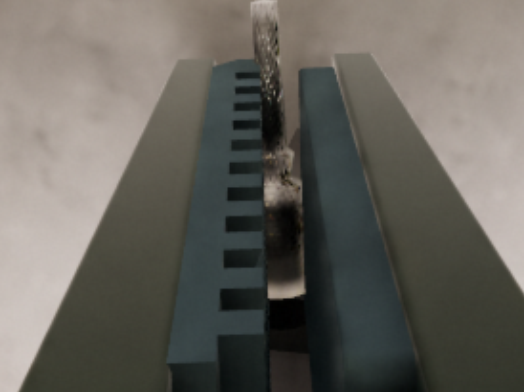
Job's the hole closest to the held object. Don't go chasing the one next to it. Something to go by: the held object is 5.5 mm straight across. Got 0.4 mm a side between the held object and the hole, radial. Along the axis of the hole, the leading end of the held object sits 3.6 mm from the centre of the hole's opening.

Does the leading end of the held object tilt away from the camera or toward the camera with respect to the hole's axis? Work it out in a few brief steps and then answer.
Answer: If it were straight, the held object would be seen about 61° from end-on
It's seen about 66° from end-on
Its back end leans 66 - 61 = 5° away from the camera, so its leading end points toward the camera
Final answer: toward

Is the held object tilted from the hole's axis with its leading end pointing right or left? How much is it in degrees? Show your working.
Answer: Leading end at (281, 294)
20 mm back along its center line: (268, 80)
If it were straight, that would be at (281, 85)
The difference has a component of 12.9 px left
At about 11.75 px/mm, that's 12.9 / 11.75 = 1.1 mm
Its back end leans asin(1.1 / 20) = 3° that way, so its leading end points right
Final answer: 3° right
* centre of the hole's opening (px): (280, 312)
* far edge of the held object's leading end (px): (281, 282)
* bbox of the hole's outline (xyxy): [247, 295, 314, 330]
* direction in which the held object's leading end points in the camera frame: [0.06, 0.96, 0.28]
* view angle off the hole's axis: 60°
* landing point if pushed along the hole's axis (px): (281, 328)
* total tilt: 6°
